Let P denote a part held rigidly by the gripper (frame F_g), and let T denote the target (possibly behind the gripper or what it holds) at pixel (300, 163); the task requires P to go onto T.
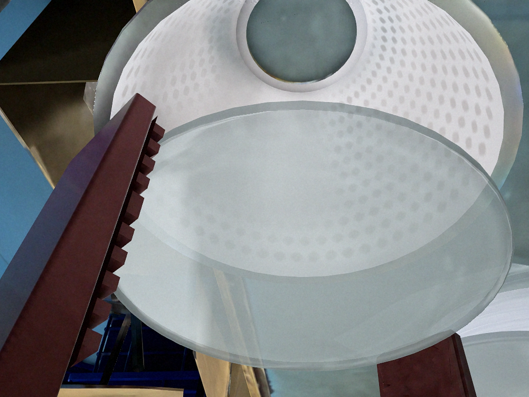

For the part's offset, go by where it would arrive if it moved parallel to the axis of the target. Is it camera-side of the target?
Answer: No.
